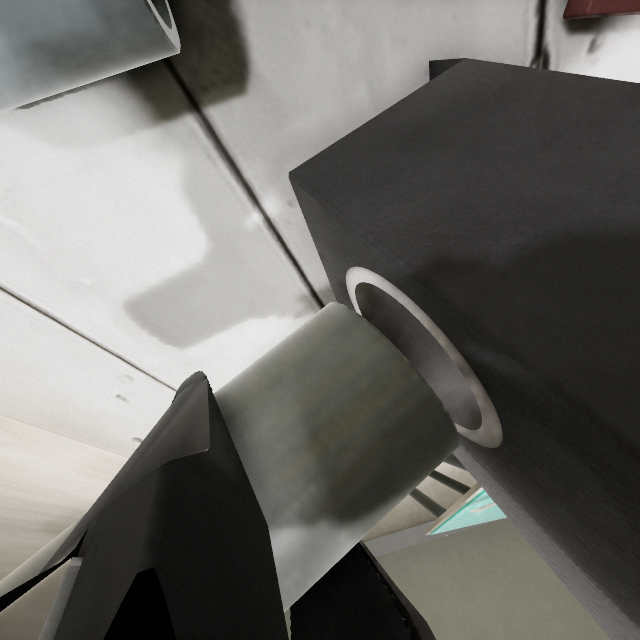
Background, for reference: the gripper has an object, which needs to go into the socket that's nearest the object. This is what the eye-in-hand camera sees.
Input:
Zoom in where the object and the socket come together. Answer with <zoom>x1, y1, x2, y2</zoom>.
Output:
<zoom>180, 170, 560, 550</zoom>
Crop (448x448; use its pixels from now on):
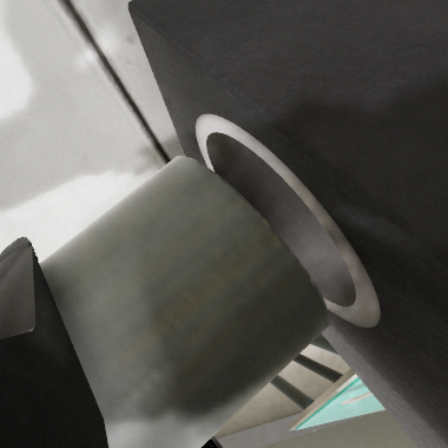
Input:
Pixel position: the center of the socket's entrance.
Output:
[267, 216]
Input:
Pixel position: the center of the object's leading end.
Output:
[241, 236]
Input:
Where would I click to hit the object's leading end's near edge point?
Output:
[265, 218]
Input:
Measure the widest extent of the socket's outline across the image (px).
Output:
222
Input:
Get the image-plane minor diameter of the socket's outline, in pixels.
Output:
57
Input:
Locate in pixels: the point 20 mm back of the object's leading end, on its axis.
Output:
[146, 317]
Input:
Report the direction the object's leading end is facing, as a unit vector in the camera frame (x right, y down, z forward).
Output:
[0.78, -0.61, 0.13]
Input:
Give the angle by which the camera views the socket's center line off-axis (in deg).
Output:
75
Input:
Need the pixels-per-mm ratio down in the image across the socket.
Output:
6.1
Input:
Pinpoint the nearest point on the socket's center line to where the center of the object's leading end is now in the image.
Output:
[240, 236]
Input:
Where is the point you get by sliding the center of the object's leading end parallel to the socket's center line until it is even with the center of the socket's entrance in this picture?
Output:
[269, 215]
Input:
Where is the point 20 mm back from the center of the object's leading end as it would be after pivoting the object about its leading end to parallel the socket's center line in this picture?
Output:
[142, 309]
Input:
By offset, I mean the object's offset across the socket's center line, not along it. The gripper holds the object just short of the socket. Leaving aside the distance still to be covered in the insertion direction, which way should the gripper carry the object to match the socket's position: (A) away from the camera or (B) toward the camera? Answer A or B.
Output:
A
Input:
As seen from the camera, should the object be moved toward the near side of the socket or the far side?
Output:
far
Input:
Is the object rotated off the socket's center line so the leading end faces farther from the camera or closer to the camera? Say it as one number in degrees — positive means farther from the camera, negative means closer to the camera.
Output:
2
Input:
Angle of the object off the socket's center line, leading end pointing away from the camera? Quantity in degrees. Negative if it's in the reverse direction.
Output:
2
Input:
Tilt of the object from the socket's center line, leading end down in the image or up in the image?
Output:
up
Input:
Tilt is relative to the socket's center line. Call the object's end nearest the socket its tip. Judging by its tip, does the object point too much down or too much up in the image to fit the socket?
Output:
up
